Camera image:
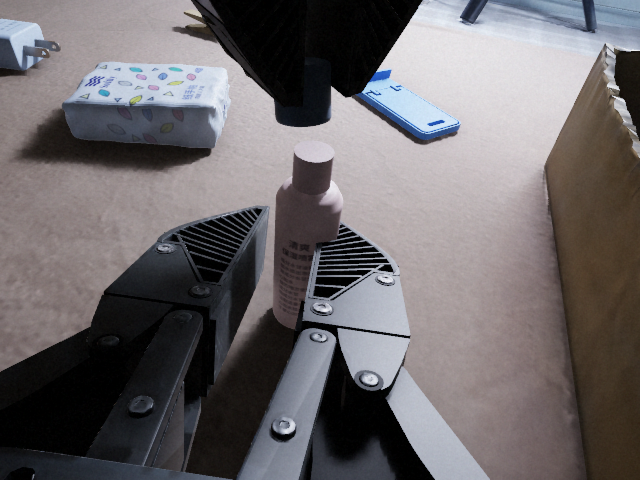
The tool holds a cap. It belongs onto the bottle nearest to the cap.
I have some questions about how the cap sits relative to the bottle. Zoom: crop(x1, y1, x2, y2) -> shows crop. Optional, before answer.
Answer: crop(220, 60, 340, 180)
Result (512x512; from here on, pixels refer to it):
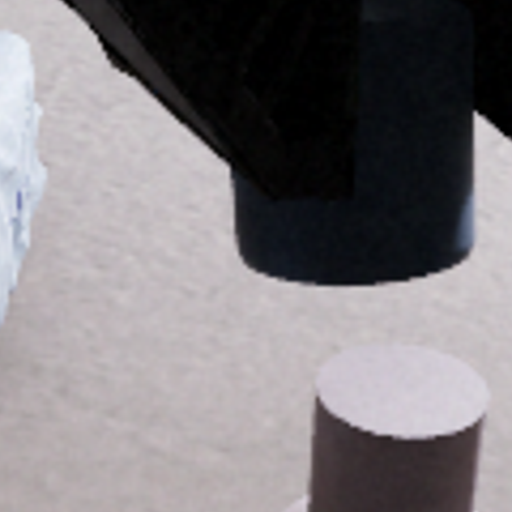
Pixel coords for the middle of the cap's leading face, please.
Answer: (357, 257)
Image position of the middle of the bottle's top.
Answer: (402, 388)
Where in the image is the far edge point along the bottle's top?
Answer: (405, 343)
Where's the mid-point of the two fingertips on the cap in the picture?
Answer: (345, 98)
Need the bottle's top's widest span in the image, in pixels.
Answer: 173 px
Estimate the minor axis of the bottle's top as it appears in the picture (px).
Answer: 92 px
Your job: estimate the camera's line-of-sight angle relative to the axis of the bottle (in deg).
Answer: 59°
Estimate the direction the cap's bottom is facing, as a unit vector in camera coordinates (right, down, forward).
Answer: [0.03, 0.86, 0.50]
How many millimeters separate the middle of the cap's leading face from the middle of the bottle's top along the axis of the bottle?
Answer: 8.3 mm
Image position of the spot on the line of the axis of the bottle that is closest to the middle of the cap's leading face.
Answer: (413, 274)
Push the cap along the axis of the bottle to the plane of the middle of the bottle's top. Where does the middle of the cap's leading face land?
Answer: (349, 370)
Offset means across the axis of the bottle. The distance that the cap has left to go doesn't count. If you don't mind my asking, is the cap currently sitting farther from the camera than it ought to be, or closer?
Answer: farther
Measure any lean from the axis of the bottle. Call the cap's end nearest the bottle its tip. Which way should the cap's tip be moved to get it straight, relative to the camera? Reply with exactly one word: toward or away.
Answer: away
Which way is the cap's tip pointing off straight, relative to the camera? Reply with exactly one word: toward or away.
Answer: toward
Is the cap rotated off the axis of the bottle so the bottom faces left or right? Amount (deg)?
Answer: Right, 7°
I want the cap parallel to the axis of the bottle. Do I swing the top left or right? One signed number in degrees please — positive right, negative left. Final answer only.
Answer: 7
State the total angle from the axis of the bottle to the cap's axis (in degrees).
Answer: 14°
